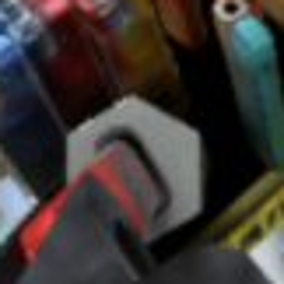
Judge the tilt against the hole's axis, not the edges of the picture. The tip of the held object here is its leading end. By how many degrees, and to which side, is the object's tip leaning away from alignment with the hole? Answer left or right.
4 degrees, right
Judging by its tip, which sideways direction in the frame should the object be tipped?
Left
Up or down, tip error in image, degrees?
Up 10°
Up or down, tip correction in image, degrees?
Down 10°
